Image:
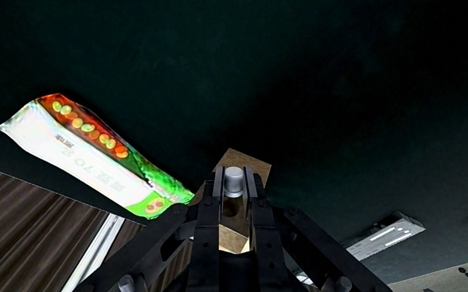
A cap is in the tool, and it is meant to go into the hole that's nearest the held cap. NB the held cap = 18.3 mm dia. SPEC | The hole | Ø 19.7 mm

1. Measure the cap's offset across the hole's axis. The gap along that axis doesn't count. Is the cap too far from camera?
Yes
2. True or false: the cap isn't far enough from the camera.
False
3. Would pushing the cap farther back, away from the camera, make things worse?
Yes
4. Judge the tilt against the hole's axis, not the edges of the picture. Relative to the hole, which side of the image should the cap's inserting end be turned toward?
Left
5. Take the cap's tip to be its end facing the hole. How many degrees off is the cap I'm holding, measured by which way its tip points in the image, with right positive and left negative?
11°
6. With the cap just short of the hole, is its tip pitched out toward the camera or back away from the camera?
Out toward the camera
